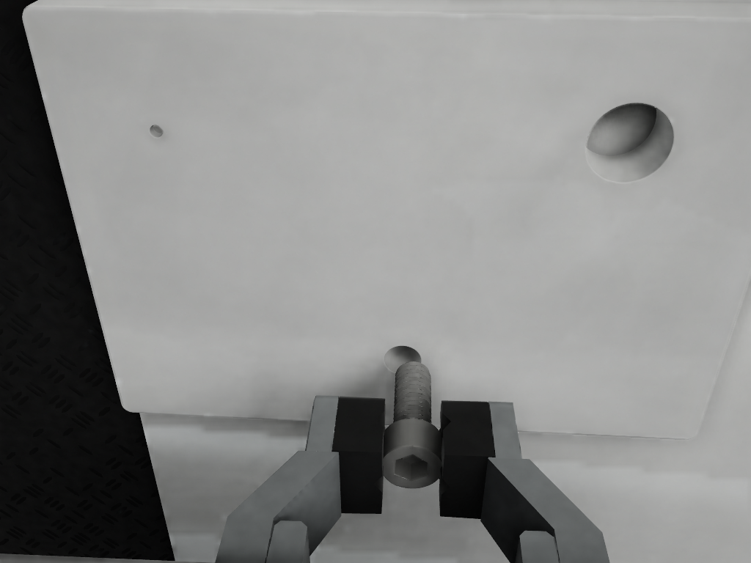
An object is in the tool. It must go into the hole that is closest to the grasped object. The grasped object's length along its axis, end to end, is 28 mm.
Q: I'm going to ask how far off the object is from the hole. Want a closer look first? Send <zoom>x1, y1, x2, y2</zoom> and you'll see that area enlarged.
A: <zoom>300, 290, 500, 490</zoom>
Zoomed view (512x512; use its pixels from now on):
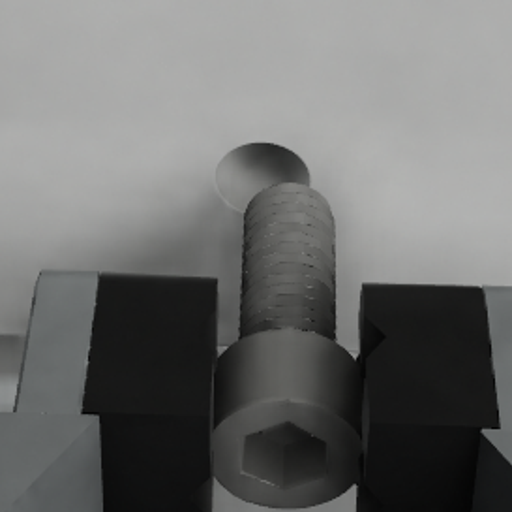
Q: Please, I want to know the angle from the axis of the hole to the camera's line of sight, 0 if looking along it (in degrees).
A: 40 degrees
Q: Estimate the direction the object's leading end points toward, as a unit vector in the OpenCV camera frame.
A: [0.05, -0.57, 0.82]
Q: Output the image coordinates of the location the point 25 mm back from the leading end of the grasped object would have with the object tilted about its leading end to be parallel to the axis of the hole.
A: [281, 421]
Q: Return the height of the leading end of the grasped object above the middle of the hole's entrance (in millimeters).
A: 8.8 mm
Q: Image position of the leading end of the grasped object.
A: [289, 217]
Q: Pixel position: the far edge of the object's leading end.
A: [287, 251]
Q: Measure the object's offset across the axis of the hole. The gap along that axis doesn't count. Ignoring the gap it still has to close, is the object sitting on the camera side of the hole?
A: Yes
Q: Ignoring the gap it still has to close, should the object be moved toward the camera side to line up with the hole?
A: No
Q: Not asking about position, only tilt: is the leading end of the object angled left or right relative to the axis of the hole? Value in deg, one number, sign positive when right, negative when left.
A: -1
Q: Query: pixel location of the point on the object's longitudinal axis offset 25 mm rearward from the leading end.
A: [286, 426]
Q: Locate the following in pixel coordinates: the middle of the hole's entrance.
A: [262, 180]
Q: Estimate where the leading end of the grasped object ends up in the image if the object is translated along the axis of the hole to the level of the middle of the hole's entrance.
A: [292, 156]
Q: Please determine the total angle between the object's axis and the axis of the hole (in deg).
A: 2 degrees
